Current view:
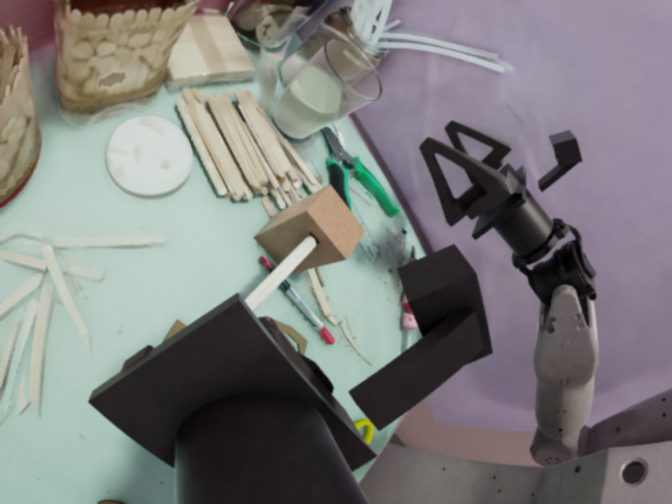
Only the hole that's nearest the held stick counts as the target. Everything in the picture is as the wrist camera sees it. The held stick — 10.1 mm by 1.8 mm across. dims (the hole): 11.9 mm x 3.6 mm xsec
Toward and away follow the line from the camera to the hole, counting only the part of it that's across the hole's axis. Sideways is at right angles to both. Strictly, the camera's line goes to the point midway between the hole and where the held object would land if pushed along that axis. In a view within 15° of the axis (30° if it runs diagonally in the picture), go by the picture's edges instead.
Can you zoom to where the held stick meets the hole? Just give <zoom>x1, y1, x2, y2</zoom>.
<zoom>250, 200, 360, 310</zoom>
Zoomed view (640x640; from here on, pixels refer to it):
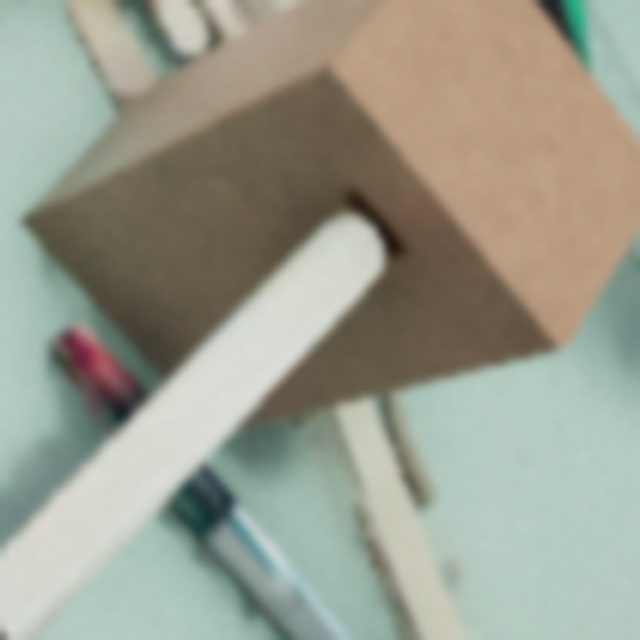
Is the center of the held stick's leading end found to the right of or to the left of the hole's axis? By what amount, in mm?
0.0 mm
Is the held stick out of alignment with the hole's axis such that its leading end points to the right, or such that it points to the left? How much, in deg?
5.6° right
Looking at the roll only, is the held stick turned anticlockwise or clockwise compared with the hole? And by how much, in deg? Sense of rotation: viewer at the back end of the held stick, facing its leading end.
Can't tell exactly from this view: somewhere between 8.0° clockwise and 25.0° anticlockwise. A closer look or another angle would help.
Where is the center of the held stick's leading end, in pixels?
(370, 230)
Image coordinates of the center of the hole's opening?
(375, 224)
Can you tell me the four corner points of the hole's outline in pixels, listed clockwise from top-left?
(340, 195), (356, 188), (410, 252), (393, 258)
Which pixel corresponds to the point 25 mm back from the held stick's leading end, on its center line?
(262, 340)
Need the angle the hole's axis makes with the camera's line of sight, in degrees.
53.4
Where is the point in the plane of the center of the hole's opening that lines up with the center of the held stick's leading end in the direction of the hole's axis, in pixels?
(374, 225)
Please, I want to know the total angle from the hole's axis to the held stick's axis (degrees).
5.7
